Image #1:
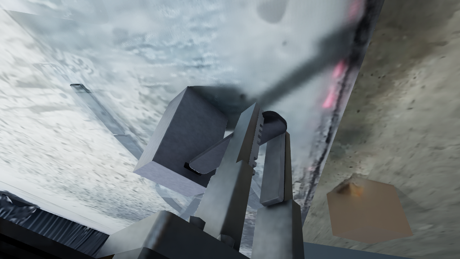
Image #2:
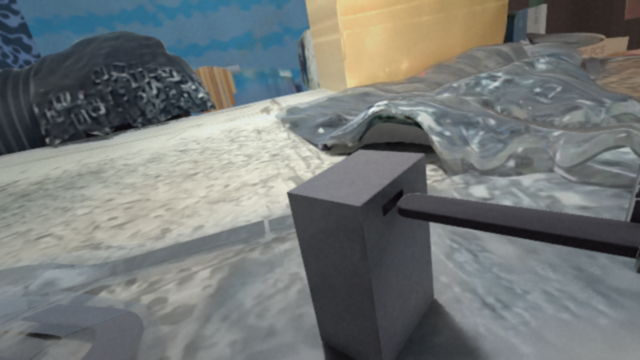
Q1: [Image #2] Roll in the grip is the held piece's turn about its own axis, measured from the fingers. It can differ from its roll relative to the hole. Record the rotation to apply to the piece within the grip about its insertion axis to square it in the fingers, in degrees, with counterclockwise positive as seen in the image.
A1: -5°
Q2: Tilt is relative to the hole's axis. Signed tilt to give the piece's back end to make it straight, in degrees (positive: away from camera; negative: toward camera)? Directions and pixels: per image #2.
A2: -5°
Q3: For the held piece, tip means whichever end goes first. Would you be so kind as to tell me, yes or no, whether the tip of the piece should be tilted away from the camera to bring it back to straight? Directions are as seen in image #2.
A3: Yes
